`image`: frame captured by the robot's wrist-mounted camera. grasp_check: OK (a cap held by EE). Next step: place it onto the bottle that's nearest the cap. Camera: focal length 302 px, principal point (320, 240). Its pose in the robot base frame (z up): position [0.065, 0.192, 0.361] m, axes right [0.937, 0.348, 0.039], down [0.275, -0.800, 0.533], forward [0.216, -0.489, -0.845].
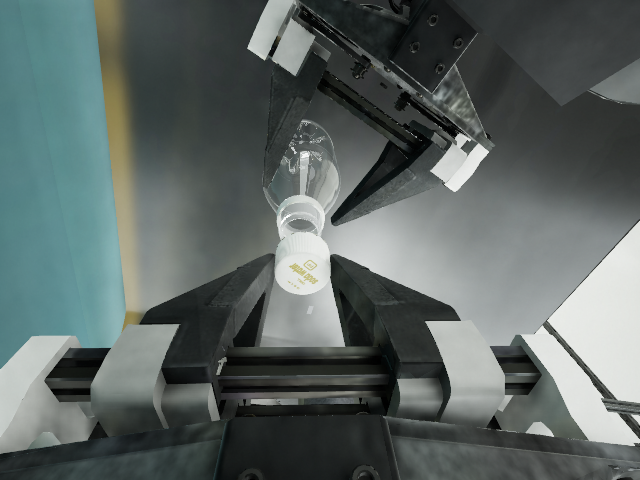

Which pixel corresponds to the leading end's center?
(302, 253)
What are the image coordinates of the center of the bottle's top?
(300, 235)
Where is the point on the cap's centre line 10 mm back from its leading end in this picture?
(302, 264)
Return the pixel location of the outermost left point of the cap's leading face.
(275, 253)
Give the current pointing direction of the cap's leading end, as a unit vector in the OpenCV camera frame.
[-0.05, -0.55, 0.83]
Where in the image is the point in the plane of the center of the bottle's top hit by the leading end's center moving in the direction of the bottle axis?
(302, 241)
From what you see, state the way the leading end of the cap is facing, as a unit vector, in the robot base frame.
[-0.02, 0.02, -1.00]
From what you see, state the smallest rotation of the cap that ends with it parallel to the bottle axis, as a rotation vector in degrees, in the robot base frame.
[-1, -1, 0]
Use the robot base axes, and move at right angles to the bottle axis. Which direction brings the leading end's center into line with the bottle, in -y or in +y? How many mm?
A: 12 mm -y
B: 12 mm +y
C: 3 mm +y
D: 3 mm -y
C
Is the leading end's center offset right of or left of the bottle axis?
right
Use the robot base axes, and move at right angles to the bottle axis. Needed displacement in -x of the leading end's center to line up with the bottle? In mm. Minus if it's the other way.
3
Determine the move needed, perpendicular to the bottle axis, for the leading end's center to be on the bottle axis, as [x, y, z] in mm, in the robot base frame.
[-3.0, 3.5, 0.0]
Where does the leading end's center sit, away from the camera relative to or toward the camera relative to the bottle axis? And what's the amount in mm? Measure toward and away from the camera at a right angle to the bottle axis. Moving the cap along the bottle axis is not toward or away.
4 mm away
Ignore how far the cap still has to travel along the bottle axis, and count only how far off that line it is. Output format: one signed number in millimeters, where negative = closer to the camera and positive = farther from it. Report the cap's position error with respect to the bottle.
4
